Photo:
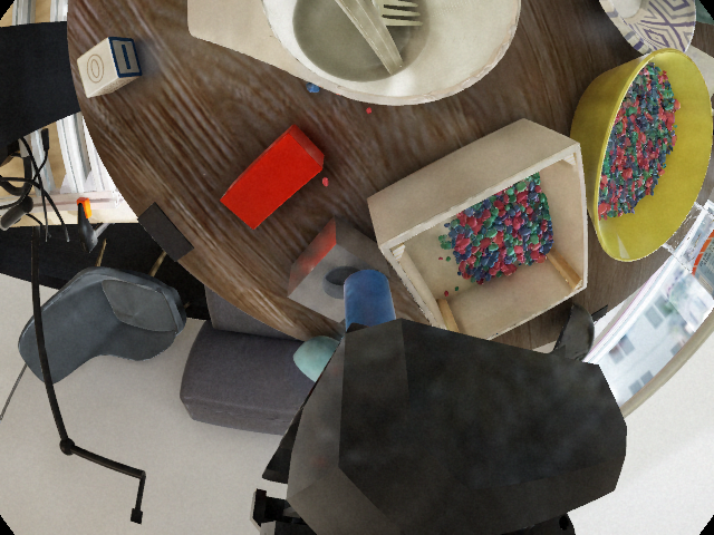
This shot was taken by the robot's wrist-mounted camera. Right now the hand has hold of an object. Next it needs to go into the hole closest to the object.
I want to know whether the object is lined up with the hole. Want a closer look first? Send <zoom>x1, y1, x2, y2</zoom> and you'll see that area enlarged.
<zoom>300, 210, 460, 370</zoom>
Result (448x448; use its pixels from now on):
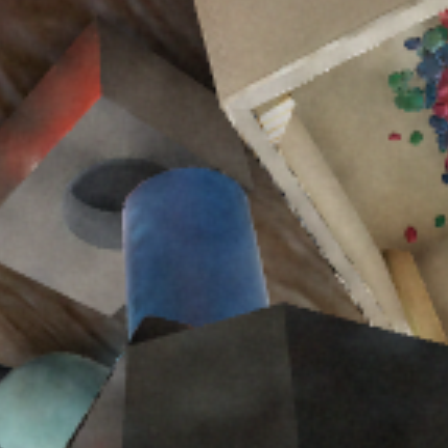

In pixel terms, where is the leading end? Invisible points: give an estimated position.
(185, 212)

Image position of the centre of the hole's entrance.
(123, 206)

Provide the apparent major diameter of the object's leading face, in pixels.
127 px

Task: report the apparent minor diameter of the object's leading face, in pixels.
88 px

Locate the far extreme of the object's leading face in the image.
(188, 254)

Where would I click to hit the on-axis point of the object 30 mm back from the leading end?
(199, 313)

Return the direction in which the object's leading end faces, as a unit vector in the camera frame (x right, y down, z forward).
[-0.07, -0.66, 0.75]

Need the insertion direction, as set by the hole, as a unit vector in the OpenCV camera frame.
[-0.08, -0.62, 0.78]

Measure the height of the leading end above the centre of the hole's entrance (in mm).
10 mm

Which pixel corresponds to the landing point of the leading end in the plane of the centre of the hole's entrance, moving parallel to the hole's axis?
(181, 185)

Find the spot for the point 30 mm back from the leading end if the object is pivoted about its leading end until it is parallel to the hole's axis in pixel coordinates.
(200, 308)

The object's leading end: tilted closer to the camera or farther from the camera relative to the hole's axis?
closer

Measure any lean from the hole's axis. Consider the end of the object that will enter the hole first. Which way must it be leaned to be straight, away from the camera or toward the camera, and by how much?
Away from the camera, 3°

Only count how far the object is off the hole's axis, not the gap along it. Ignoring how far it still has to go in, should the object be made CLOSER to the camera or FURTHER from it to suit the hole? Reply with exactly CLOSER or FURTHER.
FURTHER

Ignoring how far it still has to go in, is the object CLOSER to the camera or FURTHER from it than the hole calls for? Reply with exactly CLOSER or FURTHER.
CLOSER
